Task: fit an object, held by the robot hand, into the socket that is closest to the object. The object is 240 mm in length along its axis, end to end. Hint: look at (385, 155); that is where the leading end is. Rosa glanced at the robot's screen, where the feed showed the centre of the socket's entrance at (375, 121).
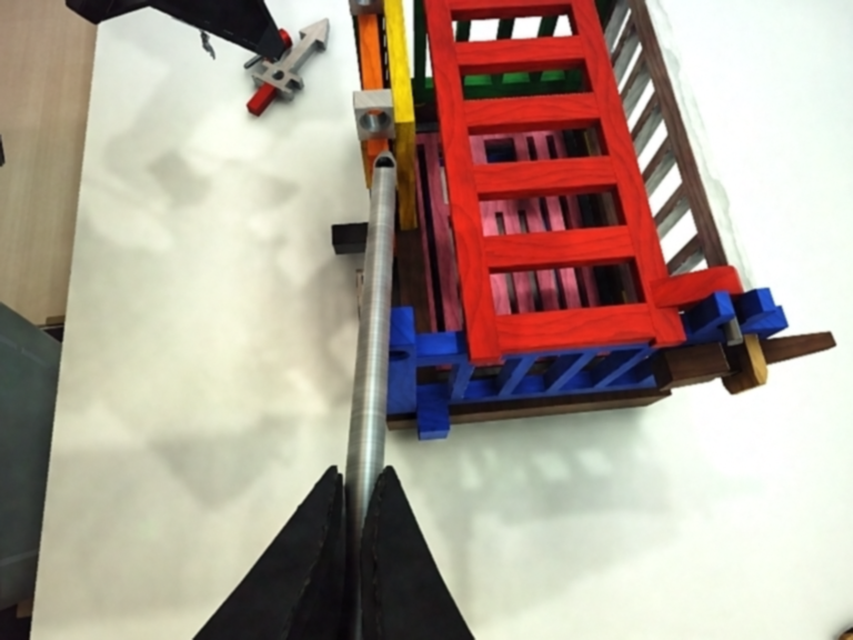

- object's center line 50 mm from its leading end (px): (379, 251)
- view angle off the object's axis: 33°
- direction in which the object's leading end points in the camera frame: [-0.01, -0.76, 0.65]
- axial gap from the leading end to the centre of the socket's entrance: 15.3 mm
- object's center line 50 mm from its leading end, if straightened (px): (396, 284)
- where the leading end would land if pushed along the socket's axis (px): (383, 120)
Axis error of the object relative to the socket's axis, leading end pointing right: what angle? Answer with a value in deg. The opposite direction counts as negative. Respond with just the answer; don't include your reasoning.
5
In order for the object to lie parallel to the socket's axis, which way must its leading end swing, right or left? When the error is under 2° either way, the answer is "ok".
left
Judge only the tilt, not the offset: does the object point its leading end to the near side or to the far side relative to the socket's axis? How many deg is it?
far side, 20°
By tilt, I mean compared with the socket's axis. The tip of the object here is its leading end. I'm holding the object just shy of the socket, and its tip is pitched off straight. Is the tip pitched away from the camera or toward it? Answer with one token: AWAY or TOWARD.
AWAY
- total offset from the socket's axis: 2.9 mm
